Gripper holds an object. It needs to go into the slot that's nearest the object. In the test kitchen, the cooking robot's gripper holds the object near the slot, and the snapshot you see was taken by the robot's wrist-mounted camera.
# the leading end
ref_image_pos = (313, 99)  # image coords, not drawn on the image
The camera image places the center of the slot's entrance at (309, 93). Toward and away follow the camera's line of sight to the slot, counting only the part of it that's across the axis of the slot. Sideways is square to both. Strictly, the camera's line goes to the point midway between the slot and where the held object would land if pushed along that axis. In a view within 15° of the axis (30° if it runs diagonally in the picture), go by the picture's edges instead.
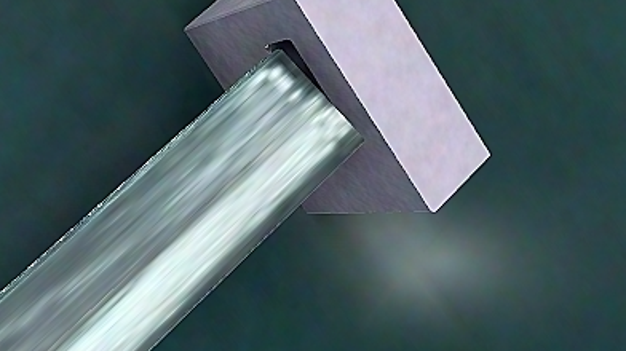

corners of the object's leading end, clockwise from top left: (262, 59), (279, 47), (366, 141), (345, 150)
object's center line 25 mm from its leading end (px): (238, 168)
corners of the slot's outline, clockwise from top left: (263, 45), (289, 38), (356, 142), (328, 145)
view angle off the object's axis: 52°
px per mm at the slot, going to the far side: 3.0
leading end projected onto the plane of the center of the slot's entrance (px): (322, 91)
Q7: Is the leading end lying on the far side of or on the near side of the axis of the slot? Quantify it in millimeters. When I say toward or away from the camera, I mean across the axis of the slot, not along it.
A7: 3 mm to the near side
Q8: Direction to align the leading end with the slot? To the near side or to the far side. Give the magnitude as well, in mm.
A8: 3 mm to the far side
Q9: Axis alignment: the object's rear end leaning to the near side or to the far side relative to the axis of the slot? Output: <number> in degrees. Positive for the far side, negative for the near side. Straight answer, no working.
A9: -1
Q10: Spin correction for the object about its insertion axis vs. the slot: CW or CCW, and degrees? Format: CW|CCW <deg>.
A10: CW 14
